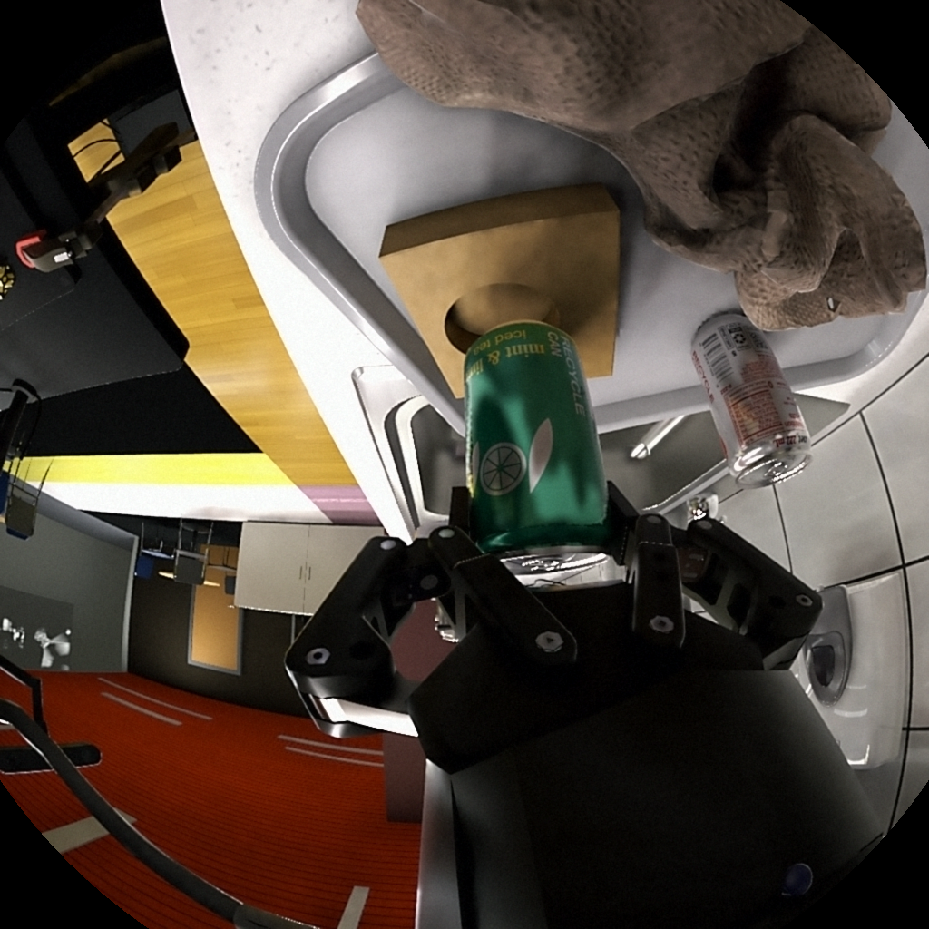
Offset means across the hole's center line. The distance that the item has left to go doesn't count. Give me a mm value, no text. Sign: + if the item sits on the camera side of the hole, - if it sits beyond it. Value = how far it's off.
-4.4
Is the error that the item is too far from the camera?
Yes
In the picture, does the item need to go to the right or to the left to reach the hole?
It needs to go to the left.
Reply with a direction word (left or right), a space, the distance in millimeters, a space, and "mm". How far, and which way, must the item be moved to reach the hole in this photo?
left 7.7 mm
